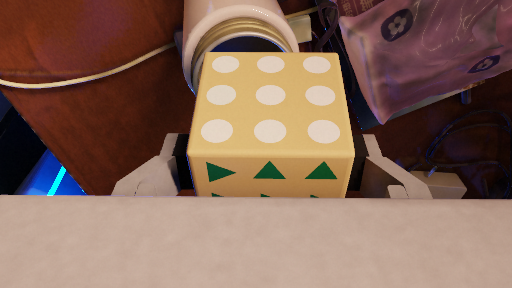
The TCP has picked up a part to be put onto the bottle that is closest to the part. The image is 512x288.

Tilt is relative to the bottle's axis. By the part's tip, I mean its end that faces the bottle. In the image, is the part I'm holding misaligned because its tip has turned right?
Yes
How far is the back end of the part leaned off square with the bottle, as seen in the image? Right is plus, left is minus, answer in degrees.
-11°
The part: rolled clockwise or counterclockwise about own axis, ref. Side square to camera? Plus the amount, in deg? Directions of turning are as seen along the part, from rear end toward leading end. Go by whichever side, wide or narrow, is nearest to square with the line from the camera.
0 deg
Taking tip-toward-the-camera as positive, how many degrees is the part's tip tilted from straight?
10 degrees
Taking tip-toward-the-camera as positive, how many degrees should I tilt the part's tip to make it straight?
-10 degrees
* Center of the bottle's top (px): (246, 83)
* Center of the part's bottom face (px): (270, 100)
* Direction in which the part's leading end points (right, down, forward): [0.03, -0.75, 0.66]
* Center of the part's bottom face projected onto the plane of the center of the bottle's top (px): (264, 81)
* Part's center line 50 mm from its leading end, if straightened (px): (290, 167)
